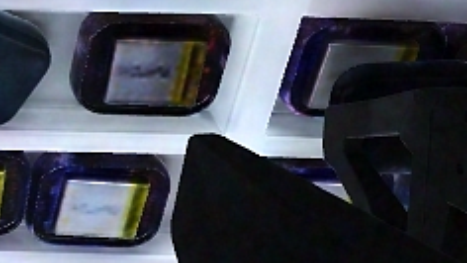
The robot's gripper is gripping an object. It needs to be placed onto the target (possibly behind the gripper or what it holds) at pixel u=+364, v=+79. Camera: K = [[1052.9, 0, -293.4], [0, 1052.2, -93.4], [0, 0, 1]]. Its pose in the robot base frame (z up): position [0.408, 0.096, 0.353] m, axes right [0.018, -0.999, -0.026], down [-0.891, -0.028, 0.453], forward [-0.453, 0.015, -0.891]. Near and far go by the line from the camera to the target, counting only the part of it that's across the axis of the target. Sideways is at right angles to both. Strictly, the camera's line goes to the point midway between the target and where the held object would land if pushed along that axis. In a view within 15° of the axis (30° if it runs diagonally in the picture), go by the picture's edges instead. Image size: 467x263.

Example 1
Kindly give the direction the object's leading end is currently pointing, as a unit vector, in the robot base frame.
[-0.18, 0.02, -0.98]

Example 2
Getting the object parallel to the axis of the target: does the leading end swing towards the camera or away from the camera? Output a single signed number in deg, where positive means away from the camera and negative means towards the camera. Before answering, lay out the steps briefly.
Leading end at (400, 117)
10 mm back along its center line: (421, 133)
If it were straight, that would be at (419, 138)
The difference has a component of 2.8 px towards the camera
At about 2.51 px/mm, that's 2.8 / 2.51 = 1.1 mm
Its rear end leans asin(1.1 / 10) = 6° that way, so its leading end points away from the camera
So: -6

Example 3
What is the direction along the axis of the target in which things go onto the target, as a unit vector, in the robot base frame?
[0.00, 0.00, -1.00]

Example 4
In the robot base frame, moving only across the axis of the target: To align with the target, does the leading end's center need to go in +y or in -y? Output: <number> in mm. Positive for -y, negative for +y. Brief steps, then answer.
Move right ≈ -0.5 mm, along [0.72, -0.69, 0.00]
Move away from the camera ≈ -5.0 mm, along [-0.69, -0.72, 0.00]
y: -0.5 × -0.69 + -5.0 × -0.72 = 3.9 mm
So: -3.9

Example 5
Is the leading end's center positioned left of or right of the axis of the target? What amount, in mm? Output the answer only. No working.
right, 0.5 mm

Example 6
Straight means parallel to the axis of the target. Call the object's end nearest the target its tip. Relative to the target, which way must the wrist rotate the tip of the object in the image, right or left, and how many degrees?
Right, 8 degrees

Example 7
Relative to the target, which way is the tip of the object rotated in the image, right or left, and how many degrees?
Left, 8 degrees

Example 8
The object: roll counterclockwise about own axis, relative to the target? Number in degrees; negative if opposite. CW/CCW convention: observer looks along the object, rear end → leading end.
4

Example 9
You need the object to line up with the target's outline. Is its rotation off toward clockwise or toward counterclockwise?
It's off toward counterclockwise.

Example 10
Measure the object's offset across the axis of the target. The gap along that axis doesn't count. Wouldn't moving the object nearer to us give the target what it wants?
Yes

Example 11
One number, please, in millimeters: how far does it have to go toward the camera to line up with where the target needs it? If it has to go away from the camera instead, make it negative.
+5.0 mm

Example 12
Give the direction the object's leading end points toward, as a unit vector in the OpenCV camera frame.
[0.00, -0.28, 0.96]

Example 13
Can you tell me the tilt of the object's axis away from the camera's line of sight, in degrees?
42°

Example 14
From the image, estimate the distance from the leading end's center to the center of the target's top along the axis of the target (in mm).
15.7 mm

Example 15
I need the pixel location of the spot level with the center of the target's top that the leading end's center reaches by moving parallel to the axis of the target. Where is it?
(373, 87)

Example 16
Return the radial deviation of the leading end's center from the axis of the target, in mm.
5.0 mm
